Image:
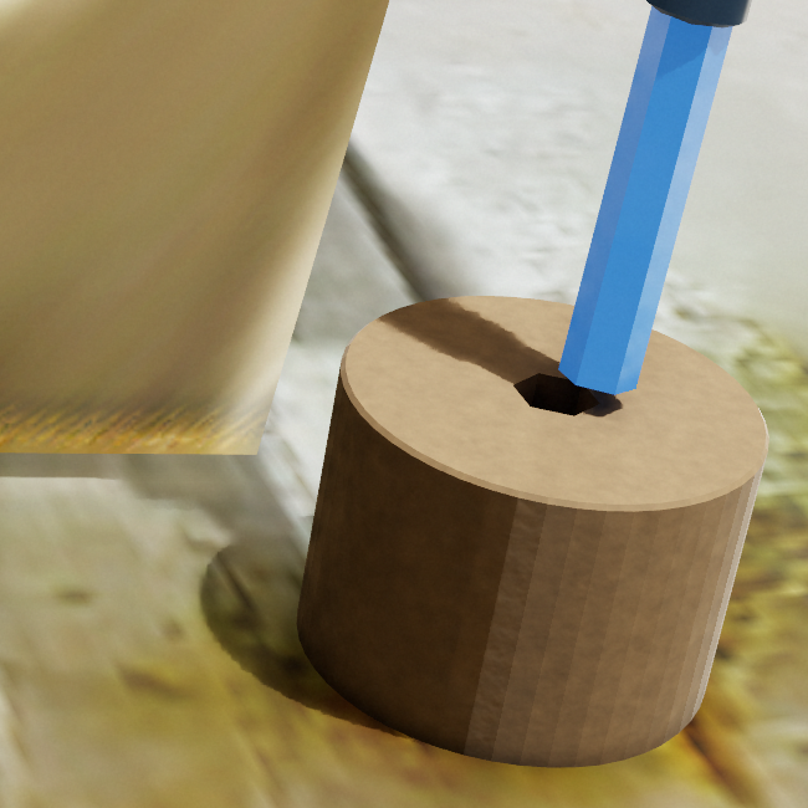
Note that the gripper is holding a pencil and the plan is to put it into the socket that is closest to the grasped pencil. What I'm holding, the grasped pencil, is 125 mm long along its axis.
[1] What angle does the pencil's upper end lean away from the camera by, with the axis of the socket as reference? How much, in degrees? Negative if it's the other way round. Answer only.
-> 8
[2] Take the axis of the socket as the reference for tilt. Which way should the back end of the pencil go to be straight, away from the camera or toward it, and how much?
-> Toward the camera, 8 degrees.
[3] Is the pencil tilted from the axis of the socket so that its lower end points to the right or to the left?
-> Left
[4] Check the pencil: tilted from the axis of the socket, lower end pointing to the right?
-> No
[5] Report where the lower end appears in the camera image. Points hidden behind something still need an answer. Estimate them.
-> (597, 379)
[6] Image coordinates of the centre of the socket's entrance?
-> (556, 394)
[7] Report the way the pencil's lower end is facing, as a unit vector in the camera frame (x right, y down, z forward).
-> [-0.22, 0.89, 0.39]
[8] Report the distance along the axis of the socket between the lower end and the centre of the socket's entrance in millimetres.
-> 3 mm
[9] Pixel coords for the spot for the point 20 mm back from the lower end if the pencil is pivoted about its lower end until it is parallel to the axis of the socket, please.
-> (631, 225)
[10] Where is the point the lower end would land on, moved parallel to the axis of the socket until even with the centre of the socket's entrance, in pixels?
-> (592, 400)
